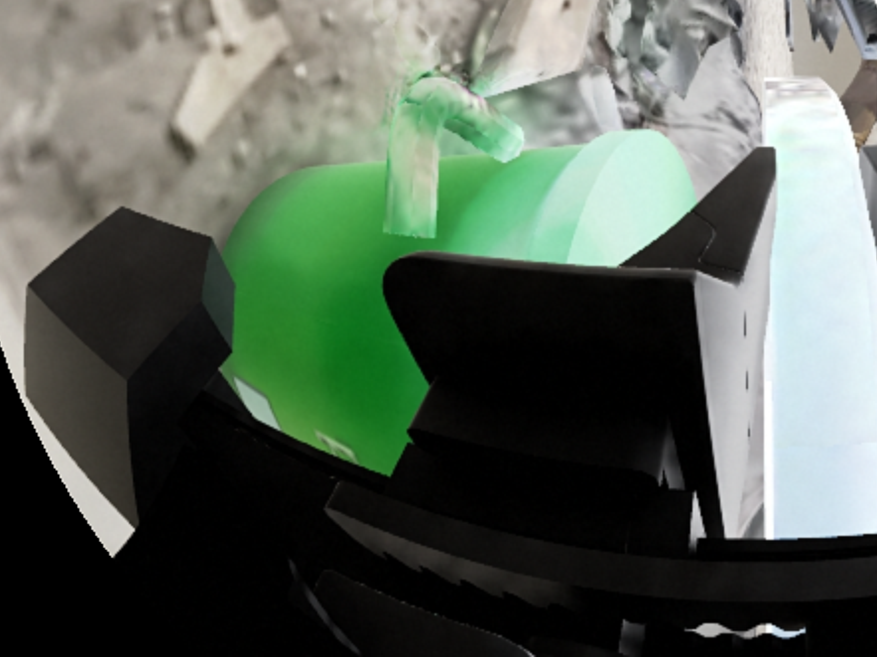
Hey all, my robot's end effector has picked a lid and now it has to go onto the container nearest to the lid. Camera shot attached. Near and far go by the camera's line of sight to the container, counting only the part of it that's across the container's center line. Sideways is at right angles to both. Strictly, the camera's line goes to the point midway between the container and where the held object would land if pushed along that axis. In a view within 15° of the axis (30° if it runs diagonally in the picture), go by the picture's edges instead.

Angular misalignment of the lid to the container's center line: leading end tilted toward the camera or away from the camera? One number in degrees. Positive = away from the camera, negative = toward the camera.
-7
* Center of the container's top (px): (664, 373)
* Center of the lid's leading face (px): (766, 396)
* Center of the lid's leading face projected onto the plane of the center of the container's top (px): (644, 390)
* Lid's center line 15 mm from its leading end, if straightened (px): (810, 395)
